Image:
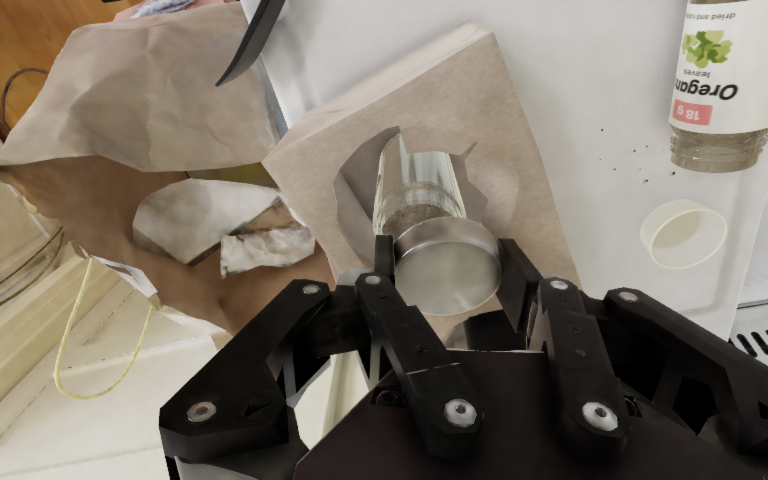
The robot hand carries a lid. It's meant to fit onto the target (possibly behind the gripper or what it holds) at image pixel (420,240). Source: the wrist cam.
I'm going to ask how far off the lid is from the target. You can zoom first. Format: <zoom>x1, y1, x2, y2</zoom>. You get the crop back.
<zoom>320, 160, 560, 400</zoom>
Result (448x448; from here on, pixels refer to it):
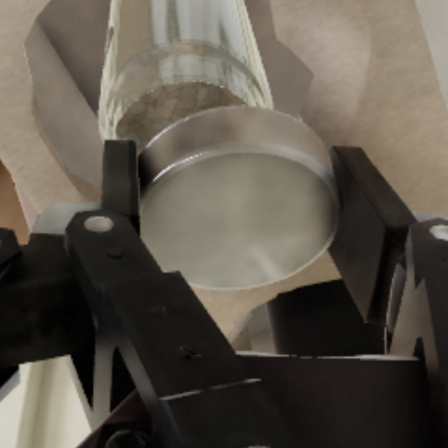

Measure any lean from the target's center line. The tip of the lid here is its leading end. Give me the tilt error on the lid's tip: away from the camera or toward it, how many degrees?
Toward the camera, 9°

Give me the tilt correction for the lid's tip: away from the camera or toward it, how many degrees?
Away from the camera, 9°

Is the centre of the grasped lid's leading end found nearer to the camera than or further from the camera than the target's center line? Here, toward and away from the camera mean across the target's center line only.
further

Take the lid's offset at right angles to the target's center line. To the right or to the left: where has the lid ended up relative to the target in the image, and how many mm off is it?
To the right, 8.5 mm

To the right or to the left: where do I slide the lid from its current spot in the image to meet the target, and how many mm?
To the left, 8.5 mm

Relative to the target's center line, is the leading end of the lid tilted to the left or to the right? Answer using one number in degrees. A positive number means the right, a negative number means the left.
-1
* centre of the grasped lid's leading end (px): [229, 183]
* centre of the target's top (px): [187, 150]
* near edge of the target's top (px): [177, 74]
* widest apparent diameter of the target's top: 168 px
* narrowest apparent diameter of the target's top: 141 px
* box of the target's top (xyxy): [103, 74, 272, 217]
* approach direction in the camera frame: [0.03, -0.53, 0.85]
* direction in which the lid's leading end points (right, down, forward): [-0.01, -0.66, 0.76]
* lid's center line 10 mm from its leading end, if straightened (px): [234, 210]
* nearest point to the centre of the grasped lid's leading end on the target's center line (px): [189, 171]
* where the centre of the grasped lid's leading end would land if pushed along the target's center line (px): [226, 161]
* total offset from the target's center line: 9.6 mm
